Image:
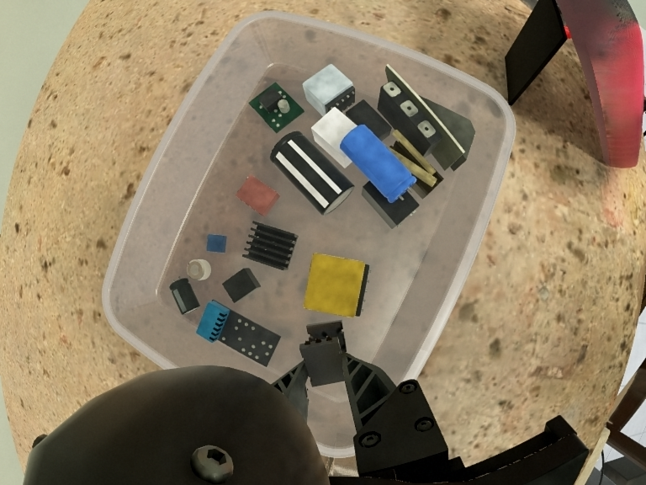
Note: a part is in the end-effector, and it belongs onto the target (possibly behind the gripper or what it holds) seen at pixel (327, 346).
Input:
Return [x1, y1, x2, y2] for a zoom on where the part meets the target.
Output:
[280, 290, 390, 400]
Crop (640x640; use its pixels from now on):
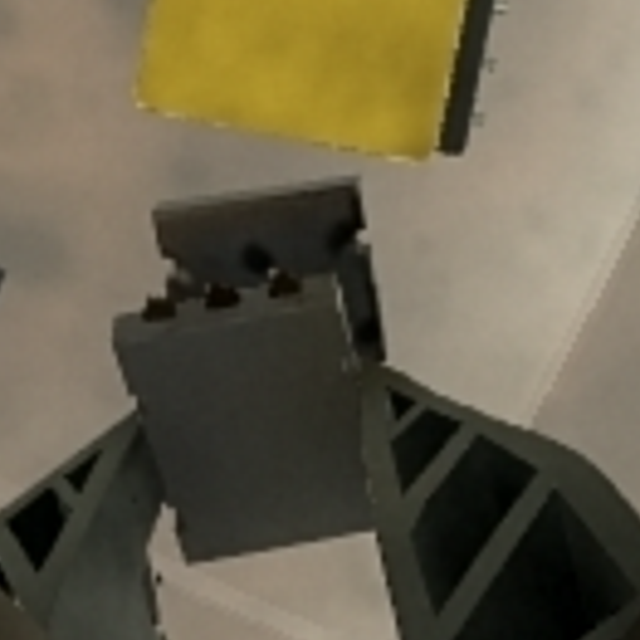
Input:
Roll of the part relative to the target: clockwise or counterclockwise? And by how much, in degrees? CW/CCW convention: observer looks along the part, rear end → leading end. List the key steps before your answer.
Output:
Across its leading end, its midline runs from [152, 429] to [365, 387]
Matched to the target, that would run from [150, 423] to [366, 393]
So it's rolled about 4° counterclockwise
So: counterclockwise, 4 degrees
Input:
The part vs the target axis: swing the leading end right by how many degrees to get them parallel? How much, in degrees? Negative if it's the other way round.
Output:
+8
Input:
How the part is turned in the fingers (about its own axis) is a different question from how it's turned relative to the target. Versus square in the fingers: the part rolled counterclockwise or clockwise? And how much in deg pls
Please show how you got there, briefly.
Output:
Across its leading end, its midline runs from [152, 429] to [365, 387]
Square in the fingers, that would run from [153, 432] to [364, 384]
So it's rolled about 2° clockwise
So: clockwise, 2 degrees
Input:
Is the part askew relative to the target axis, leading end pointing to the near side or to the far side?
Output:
near side
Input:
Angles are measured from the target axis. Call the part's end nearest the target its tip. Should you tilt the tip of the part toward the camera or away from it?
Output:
away
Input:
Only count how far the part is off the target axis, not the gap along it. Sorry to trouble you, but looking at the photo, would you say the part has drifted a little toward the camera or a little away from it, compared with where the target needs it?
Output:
away
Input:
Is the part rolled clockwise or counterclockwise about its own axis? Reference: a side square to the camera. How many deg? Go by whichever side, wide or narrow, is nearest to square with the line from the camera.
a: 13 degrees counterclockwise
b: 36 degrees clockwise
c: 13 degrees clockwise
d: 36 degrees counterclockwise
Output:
a
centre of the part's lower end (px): [258, 409]
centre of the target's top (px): [276, 328]
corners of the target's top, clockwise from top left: [149, 211], [360, 181], [401, 440], [194, 467]
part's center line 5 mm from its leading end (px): [258, 441]
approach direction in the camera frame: [0.08, 0.06, 0.99]
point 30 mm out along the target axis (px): [248, 433]
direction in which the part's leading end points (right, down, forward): [0.00, -0.21, 0.98]
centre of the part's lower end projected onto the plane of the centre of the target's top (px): [265, 380]
